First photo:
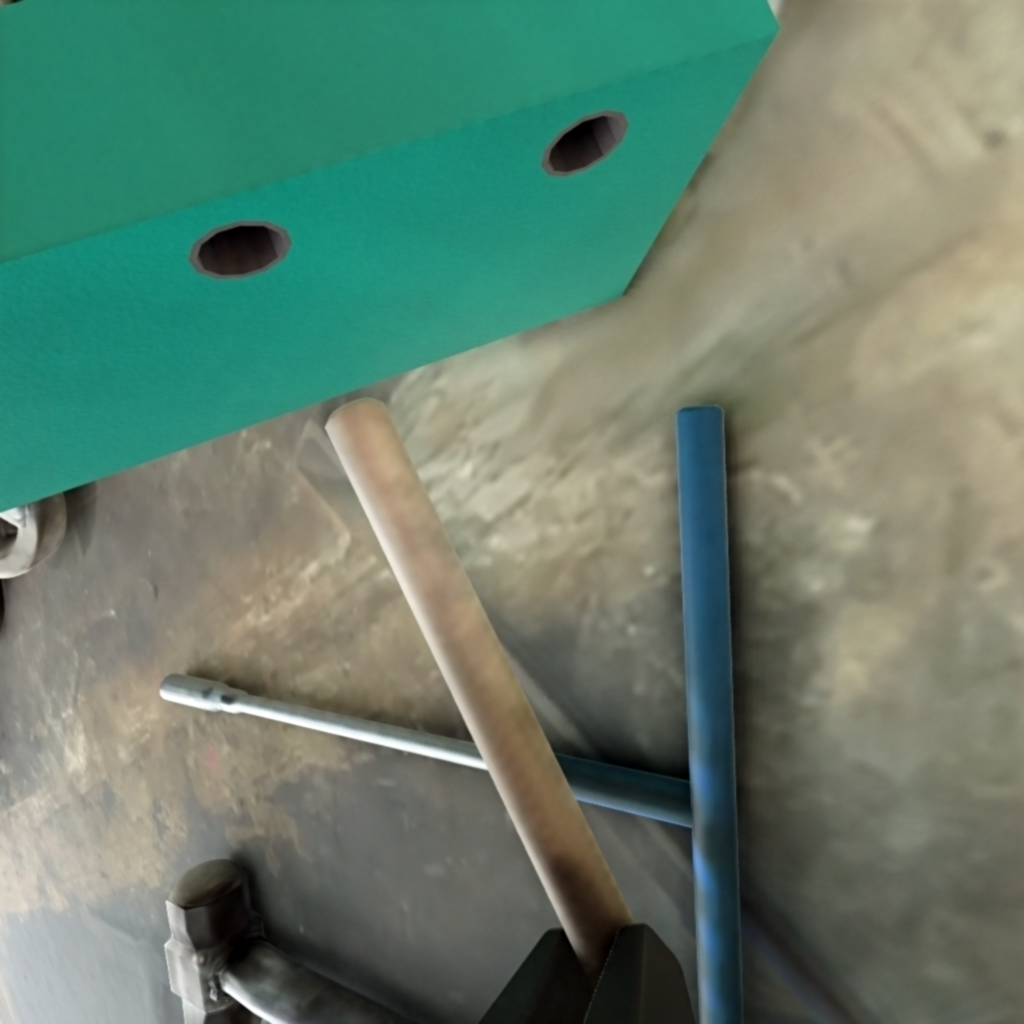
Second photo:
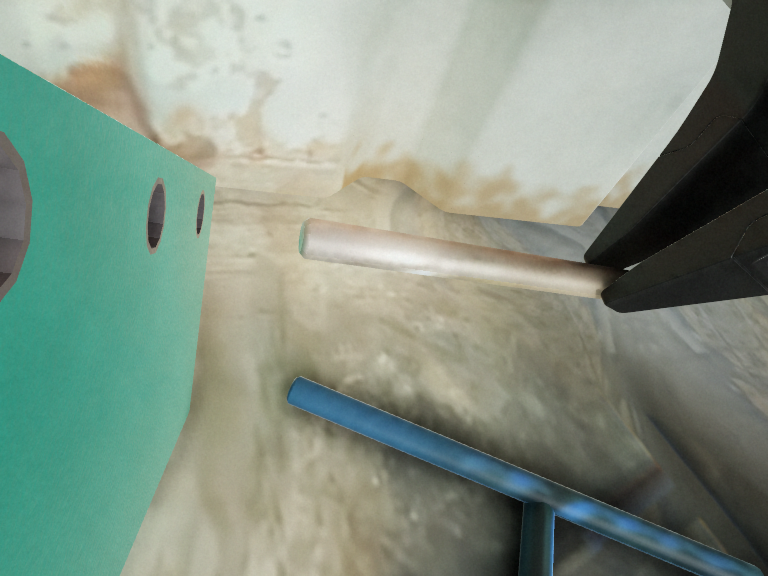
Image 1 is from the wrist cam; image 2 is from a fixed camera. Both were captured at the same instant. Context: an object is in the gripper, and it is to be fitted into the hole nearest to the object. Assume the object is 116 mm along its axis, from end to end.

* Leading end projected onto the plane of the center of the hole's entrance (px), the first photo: (285, 238)
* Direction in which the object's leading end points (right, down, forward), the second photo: [-0.94, -0.12, -0.32]
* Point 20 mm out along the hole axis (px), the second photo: (255, 231)
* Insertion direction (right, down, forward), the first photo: [-0.37, -0.92, 0.08]
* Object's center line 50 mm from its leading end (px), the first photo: (490, 698)
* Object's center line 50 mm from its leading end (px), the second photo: (484, 264)
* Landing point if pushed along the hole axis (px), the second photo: (164, 216)
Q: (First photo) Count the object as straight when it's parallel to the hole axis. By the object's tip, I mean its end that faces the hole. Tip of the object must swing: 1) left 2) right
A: 2
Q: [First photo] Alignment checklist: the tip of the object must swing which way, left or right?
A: right
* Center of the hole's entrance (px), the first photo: (241, 251)
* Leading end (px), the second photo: (301, 237)
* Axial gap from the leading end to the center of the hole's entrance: 30.3 mm
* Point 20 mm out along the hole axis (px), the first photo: (284, 364)
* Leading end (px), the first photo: (351, 409)
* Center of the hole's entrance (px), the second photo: (156, 216)
